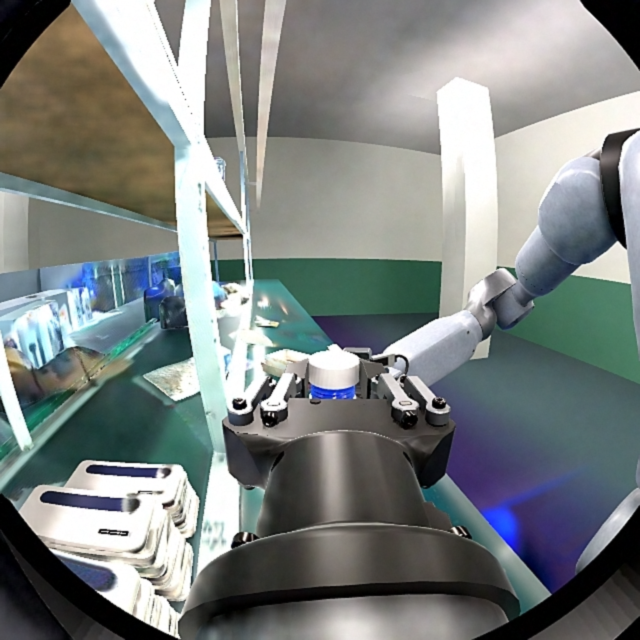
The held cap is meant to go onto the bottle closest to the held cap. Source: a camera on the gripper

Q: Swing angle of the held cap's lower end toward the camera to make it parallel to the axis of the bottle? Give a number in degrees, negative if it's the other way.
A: 2

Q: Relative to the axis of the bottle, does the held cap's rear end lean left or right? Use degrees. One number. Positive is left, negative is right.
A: 0
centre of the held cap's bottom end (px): [333, 378]
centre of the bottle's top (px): [333, 381]
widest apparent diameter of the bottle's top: 42 px
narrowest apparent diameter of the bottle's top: 16 px
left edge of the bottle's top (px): [312, 381]
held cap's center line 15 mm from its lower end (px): [334, 358]
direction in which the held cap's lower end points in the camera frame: [-0.01, 0.97, 0.23]
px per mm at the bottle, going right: 1.4
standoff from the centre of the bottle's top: 3 mm
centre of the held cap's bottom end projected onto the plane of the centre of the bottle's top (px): [333, 382]
